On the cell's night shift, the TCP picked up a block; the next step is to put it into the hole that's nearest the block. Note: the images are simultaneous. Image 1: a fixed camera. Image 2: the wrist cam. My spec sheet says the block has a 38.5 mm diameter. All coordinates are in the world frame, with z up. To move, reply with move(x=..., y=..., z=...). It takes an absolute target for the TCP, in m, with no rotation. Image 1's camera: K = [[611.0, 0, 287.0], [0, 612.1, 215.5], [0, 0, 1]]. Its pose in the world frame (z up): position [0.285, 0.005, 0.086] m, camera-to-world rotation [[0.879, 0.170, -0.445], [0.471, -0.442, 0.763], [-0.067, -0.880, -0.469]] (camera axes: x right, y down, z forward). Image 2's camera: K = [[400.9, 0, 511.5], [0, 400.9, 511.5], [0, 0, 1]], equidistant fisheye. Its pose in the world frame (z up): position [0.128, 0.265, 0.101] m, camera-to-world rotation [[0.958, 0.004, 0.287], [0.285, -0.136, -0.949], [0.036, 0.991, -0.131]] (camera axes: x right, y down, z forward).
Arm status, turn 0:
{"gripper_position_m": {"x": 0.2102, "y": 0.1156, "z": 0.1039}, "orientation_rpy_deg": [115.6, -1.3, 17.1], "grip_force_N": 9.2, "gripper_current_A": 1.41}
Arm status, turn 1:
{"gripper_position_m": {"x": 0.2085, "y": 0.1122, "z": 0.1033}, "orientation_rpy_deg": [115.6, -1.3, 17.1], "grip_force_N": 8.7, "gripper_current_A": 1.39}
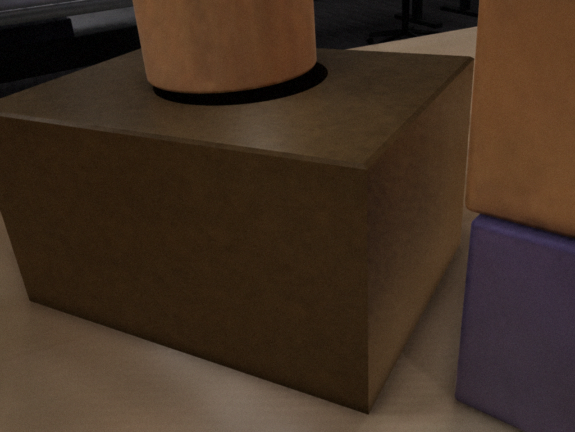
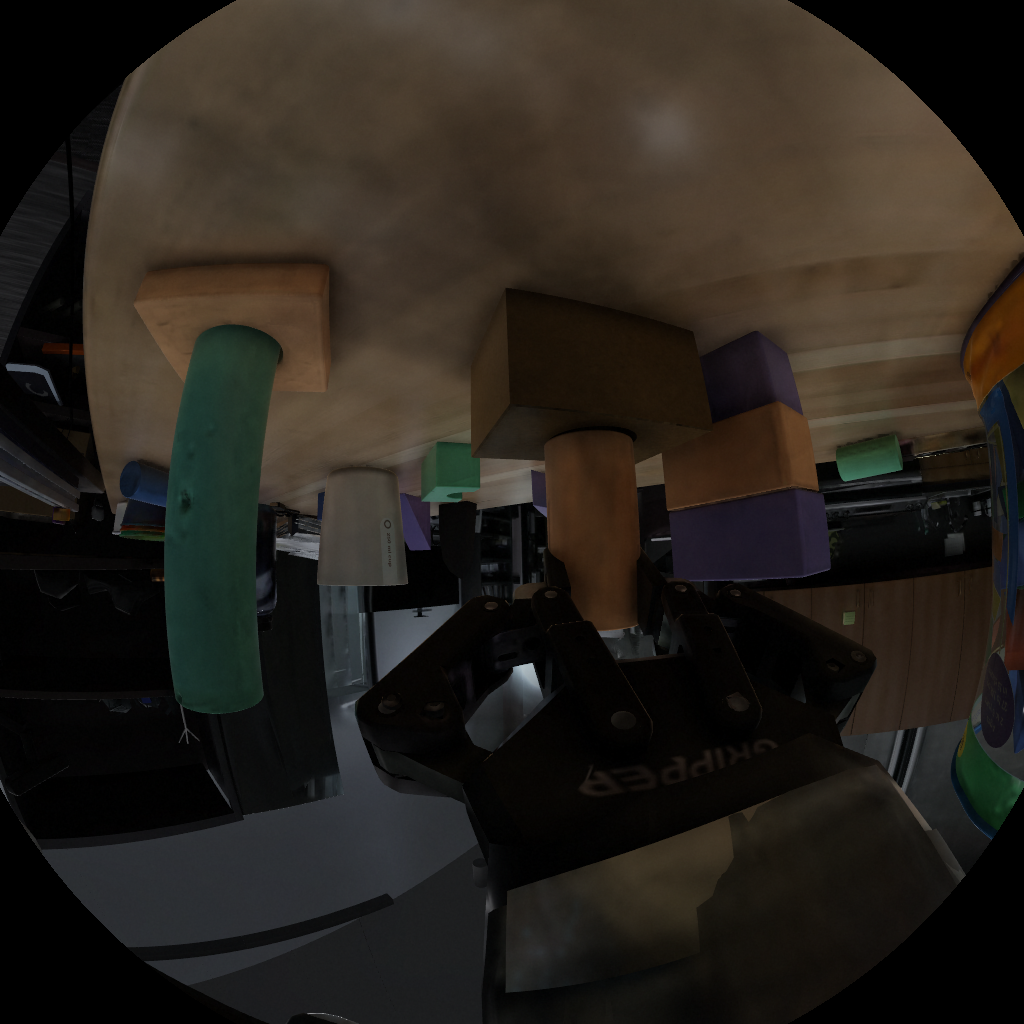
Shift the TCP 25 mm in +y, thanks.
move(x=0.2085, y=0.1372, z=0.1033)
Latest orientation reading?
[115.6, -1.3, 17.1]
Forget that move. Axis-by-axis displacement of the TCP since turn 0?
{"x": -0.0017, "y": -0.0034, "z": -0.0006}
